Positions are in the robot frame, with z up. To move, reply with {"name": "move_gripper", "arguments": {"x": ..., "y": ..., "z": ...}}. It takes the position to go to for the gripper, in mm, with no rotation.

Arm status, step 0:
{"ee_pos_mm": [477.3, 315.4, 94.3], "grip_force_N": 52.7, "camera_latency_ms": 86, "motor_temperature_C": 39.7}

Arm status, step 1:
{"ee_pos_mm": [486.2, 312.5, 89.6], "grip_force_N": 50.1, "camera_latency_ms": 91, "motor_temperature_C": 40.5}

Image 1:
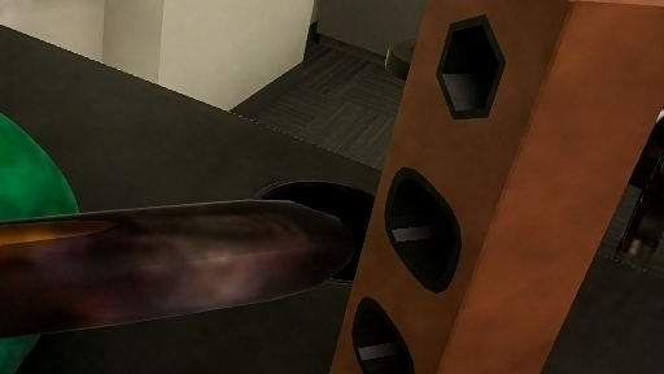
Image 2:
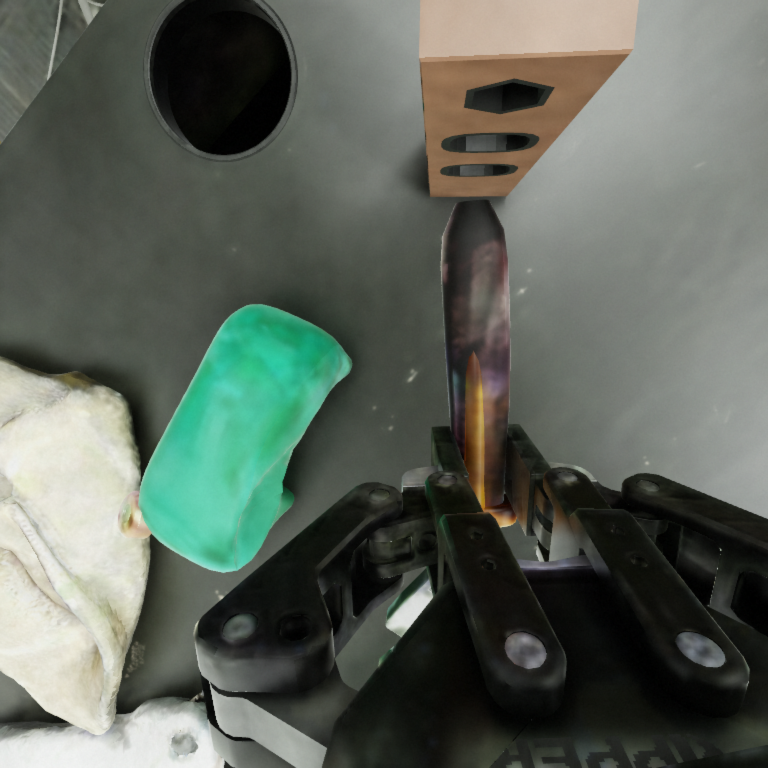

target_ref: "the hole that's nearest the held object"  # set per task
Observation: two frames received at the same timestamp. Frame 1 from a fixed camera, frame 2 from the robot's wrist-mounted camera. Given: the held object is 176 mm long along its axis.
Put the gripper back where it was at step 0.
{"name": "move_gripper", "arguments": {"x": 477.3, "y": 315.4, "z": 94.3}}
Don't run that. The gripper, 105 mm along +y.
{"name": "move_gripper", "arguments": {"x": 486.2, "y": 417.5, "z": 89.6}}
